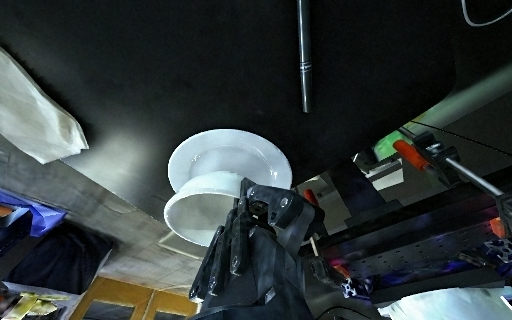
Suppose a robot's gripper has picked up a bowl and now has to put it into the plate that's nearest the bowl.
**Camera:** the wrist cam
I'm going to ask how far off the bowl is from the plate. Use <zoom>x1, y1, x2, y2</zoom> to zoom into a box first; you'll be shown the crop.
<zoom>100, 60, 320, 280</zoom>
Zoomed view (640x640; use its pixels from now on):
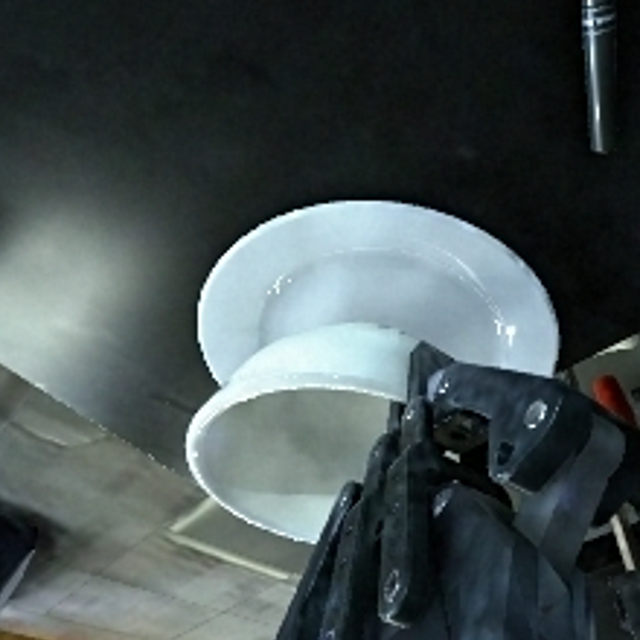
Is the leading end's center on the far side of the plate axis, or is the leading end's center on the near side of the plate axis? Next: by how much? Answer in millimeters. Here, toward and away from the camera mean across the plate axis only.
Unclear from this view: somewhere between 0 mm and 10 mm to the far side. I'd look again from closer, or from another side.
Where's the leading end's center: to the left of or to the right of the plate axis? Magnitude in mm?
7 mm left
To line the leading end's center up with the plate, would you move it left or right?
right
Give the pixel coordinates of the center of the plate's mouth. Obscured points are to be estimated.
(383, 362)
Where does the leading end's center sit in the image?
(368, 371)
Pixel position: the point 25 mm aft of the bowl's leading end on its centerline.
(360, 409)
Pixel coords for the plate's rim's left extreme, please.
(209, 340)
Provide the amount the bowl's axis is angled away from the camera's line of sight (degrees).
49
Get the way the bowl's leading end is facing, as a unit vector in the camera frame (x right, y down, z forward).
[0.02, -0.62, 0.79]
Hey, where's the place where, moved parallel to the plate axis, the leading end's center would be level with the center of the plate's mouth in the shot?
(369, 363)
